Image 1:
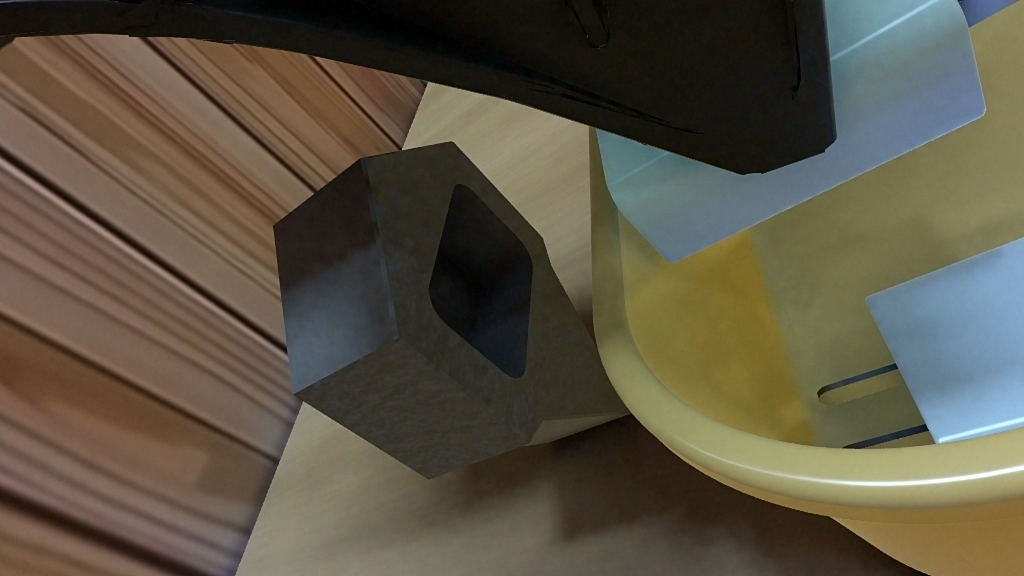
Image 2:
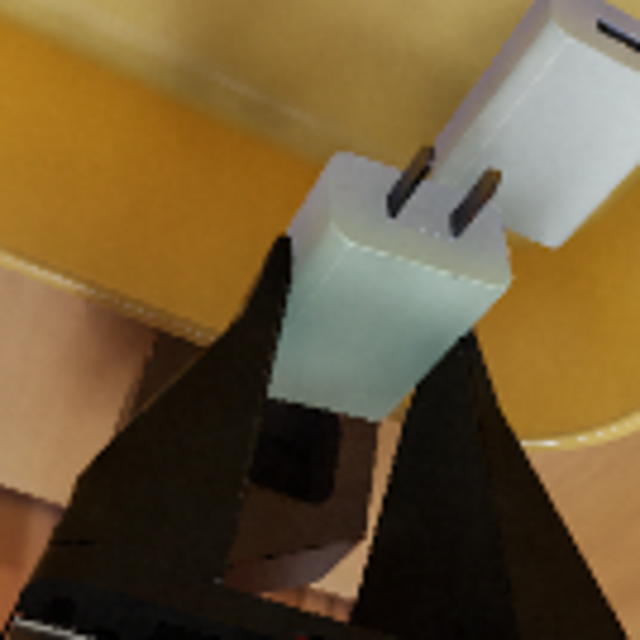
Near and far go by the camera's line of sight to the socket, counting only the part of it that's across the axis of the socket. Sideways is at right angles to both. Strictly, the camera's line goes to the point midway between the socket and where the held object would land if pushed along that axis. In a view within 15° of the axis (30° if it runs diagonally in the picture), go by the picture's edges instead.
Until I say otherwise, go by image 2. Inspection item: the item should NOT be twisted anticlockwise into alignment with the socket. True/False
True
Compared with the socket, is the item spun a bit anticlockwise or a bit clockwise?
anticlockwise
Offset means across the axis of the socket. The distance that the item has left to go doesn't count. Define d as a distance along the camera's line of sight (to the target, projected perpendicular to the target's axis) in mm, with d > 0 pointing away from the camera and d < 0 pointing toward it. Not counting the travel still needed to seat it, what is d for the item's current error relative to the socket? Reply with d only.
-4.9
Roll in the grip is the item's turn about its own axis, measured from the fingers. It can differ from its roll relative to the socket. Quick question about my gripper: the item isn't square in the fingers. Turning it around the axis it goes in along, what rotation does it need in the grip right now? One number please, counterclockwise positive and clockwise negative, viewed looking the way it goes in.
-8°
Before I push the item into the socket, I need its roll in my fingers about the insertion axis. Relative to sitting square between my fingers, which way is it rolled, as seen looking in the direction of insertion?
Counterclockwise
